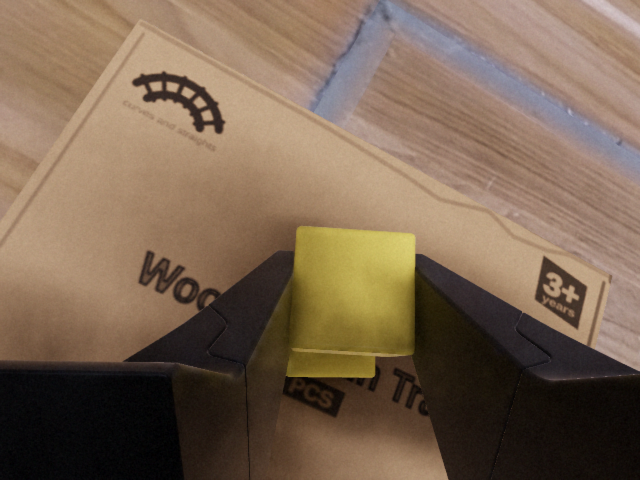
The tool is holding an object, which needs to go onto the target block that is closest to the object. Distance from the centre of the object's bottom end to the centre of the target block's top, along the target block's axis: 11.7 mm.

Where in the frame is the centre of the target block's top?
(333, 330)
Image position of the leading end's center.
(343, 303)
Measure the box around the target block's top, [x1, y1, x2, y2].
[285, 281, 376, 378]
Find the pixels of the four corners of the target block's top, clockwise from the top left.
(289, 281), (376, 286), (376, 378), (285, 377)
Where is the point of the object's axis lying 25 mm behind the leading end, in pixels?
(354, 287)
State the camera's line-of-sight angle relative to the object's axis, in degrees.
9°
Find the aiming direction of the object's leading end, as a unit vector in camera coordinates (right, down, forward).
[-0.04, 0.26, 0.97]
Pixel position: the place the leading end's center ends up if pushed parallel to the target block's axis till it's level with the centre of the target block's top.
(331, 306)
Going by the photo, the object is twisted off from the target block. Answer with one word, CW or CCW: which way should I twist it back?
CCW
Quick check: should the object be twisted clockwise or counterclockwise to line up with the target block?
counterclockwise
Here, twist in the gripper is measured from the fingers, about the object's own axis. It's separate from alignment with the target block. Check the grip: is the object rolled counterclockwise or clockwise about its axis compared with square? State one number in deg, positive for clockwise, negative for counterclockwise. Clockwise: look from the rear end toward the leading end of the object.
2
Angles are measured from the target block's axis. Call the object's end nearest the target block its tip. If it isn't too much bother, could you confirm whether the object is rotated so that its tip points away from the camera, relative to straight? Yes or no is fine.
Yes
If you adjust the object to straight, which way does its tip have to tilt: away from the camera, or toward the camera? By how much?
Toward the camera, 12 degrees
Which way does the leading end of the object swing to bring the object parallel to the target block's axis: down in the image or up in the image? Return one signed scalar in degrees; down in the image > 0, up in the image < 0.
-5
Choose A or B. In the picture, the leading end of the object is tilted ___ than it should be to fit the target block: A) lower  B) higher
A
